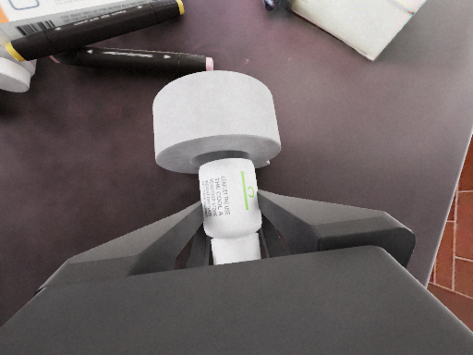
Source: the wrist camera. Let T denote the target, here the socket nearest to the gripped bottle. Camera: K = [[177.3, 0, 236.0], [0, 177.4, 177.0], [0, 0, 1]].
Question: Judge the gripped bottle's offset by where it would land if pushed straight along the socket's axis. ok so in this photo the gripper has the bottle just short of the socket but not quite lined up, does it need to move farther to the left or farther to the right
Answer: farther to the left

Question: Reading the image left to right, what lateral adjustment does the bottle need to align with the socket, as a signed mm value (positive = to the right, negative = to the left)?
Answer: -2.9 mm

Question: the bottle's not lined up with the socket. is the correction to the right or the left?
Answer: to the left
